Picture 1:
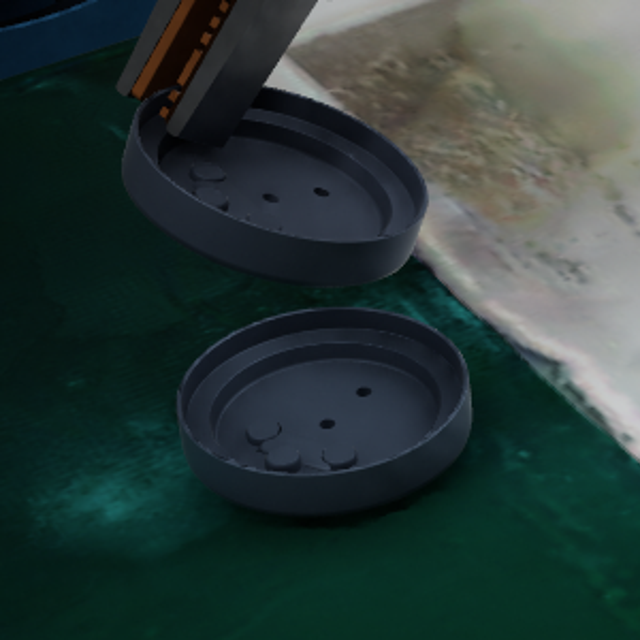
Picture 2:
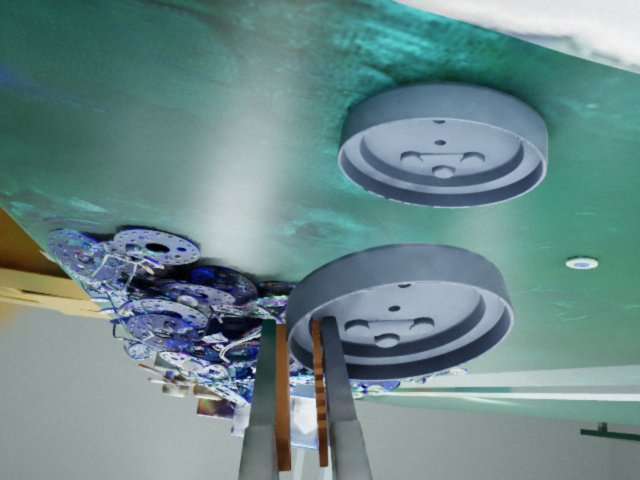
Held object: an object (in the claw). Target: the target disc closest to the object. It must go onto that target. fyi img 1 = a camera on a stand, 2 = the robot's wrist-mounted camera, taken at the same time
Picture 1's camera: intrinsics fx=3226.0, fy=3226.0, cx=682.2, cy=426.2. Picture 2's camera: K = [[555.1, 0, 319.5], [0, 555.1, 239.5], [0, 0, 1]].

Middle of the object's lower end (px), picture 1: [266, 211]
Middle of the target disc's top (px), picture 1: [322, 387]
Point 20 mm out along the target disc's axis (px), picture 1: [313, 311]
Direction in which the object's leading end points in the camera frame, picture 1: [-0.32, 0.81, 0.49]
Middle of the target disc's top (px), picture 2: [437, 170]
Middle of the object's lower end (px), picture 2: [392, 298]
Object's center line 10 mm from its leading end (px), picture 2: [397, 329]
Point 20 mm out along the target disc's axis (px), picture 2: [432, 230]
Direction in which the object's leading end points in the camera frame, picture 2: [-0.07, -0.82, 0.57]
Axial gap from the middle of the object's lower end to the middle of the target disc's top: 42.3 mm
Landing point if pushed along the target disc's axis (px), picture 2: [406, 168]
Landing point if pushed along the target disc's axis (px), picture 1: [288, 374]
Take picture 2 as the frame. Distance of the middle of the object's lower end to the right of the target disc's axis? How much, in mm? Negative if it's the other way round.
-9.8
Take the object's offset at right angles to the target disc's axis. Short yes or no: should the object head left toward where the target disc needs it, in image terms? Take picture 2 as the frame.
No
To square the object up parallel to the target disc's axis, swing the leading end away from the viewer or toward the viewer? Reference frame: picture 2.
Toward
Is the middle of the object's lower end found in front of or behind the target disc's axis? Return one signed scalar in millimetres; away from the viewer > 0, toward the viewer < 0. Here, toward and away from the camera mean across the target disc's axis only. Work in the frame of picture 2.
0.4
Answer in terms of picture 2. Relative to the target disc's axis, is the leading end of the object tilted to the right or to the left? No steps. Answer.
Left
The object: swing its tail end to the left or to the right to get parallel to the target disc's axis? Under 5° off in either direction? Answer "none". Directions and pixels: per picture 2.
Left
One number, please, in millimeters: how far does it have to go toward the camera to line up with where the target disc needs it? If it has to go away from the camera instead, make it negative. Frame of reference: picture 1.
+6.8 mm
